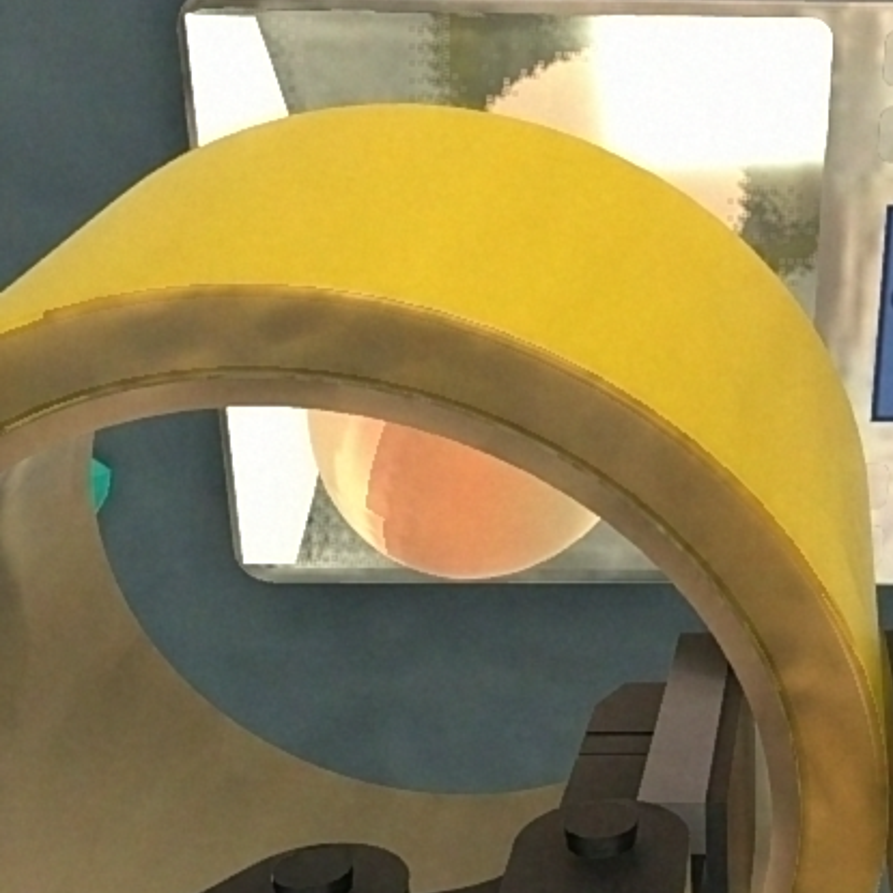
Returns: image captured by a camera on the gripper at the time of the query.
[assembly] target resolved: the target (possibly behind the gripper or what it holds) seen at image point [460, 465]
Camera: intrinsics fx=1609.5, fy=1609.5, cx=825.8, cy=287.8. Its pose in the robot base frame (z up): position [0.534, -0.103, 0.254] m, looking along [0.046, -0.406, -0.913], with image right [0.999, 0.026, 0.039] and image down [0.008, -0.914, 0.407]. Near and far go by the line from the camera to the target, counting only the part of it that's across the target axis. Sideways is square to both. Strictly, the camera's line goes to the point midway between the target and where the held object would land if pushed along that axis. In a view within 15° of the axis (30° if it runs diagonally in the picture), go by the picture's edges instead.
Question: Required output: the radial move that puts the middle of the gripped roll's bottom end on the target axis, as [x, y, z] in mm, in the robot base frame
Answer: [-1.5, -5.3, 0.0]

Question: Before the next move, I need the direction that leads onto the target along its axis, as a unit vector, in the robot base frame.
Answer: [0.00, 0.00, -1.00]

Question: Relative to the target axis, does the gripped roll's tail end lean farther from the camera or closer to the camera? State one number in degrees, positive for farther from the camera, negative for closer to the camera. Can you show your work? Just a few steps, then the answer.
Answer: Leading end at [439, 518]
50 mm back along its center line: [321, 801]
If it were straight, that would be at [339, 816]
The difference has a component of 8.8 px closer to the camera
At about 8.65 px/mm, that's 8.8 / 8.65 = 1.0 mm
Its tail end leans asin(1.0 / 50) = 1° that way, so its leading end points farther from the camera
Final answer: -1

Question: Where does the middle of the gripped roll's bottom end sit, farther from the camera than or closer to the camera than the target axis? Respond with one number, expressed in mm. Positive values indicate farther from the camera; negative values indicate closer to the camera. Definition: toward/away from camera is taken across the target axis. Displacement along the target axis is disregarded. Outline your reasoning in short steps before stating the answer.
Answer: Leading end at [439, 518], target at [460, 465]
Gap along the axis ≈ 21.5 mm
Pushed straight on, it lands at [469, 430]
Its miss has a component of 36.5 px closer to the camera
Scale that way ≈ 6.59 px/mm
Offset = 36.5 / 6.59 = 5.5 mm
Final answer: -5.5

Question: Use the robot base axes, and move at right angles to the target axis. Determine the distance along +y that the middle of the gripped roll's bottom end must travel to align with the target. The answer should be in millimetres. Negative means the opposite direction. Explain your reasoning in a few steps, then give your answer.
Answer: Move right ≈ 0.4 mm, along [0.94, -0.33, 0.00]
Move farther from the camera ≈ 5.5 mm, along [-0.33, -0.94, 0.00]
y: 0.4 × -0.33 + 5.5 × -0.94 = -5.3 mm
Final answer: -5.3

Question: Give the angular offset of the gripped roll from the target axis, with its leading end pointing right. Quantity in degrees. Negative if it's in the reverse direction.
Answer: 2

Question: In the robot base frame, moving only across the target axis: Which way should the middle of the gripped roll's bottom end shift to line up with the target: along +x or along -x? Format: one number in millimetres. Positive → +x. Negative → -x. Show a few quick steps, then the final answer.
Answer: Move right ≈ 0.4 mm, along [0.94, -0.33, 0.00]
Move farther from the camera ≈ 5.5 mm, along [-0.33, -0.94, 0.00]
x: 0.4 × 0.94 + 5.5 × -0.33 = -1.4 mm
Final answer: -1.4

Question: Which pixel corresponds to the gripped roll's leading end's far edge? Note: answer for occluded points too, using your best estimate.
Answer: [332, 839]

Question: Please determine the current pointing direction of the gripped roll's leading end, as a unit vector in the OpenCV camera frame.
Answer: [-0.01, -0.38, 0.93]

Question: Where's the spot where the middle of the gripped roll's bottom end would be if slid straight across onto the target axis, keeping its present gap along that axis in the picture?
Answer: [430, 556]

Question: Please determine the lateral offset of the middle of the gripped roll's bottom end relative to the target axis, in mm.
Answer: 5.5 mm
